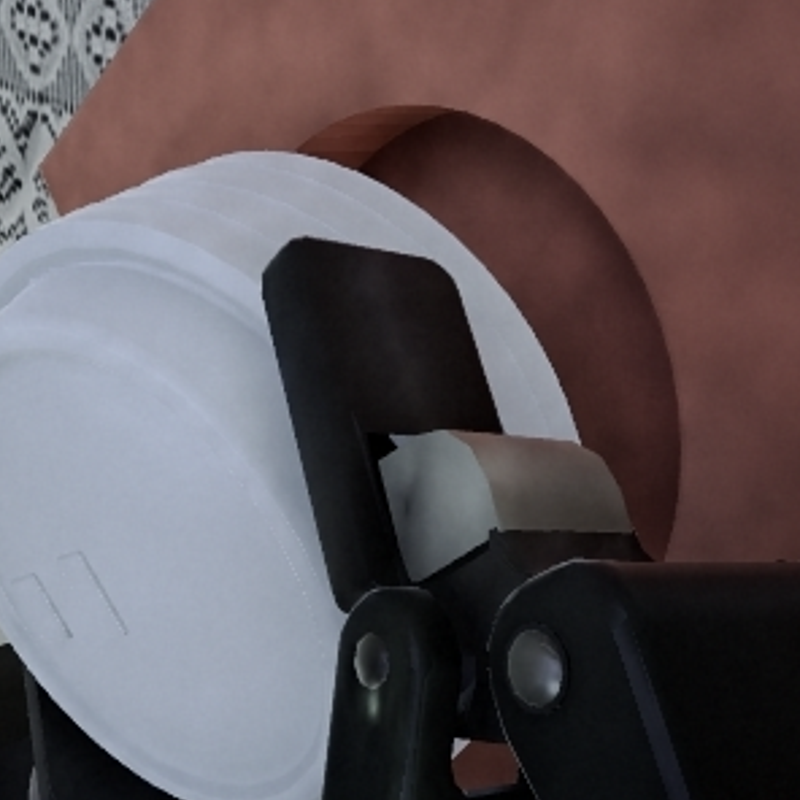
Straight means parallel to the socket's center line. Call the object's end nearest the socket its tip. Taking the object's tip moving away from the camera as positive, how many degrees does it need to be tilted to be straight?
-3°
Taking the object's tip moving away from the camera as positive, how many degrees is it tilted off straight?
3°
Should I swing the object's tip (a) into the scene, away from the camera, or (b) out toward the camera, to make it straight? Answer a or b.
b
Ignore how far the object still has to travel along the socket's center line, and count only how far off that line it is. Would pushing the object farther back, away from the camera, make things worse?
Yes
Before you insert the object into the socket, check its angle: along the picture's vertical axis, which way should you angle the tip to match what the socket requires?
Down
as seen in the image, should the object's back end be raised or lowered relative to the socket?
it should be raised.
